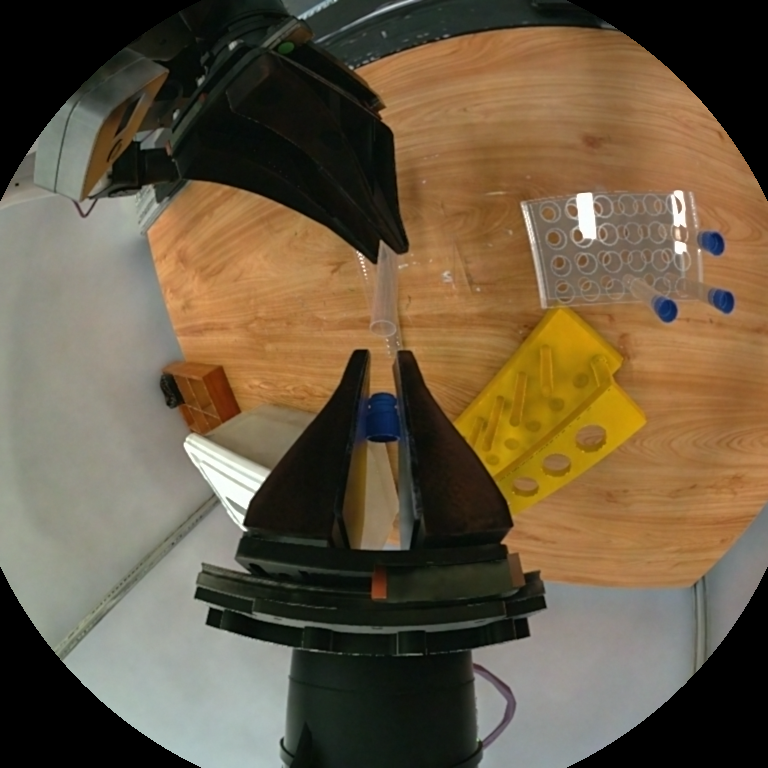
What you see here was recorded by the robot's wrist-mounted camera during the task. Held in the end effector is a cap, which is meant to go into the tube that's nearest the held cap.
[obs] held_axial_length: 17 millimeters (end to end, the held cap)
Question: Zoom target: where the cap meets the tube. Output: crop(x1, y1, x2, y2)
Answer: crop(300, 320, 490, 510)
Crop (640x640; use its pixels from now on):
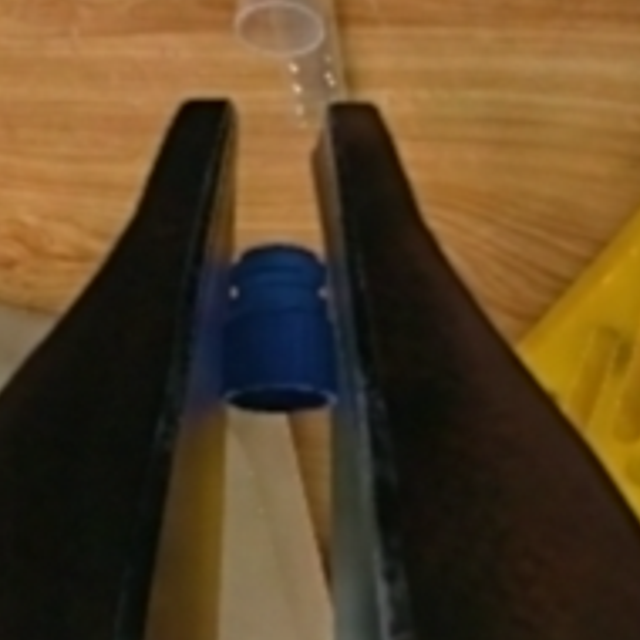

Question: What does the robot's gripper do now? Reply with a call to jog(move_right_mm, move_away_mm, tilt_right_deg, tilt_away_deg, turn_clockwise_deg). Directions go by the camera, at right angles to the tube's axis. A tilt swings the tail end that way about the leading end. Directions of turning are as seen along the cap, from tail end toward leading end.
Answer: jog(-1.9, 4.5, -4, -1, 0)
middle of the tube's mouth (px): (279, 30)
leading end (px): (278, 258)
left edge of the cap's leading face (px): (230, 258)
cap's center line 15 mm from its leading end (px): (279, 385)
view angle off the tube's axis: 54°
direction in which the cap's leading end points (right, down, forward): [-0.01, -0.91, 0.42]
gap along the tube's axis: 3.5 cm
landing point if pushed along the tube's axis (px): (295, 11)
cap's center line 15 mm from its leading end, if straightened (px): (269, 385)
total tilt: 4°
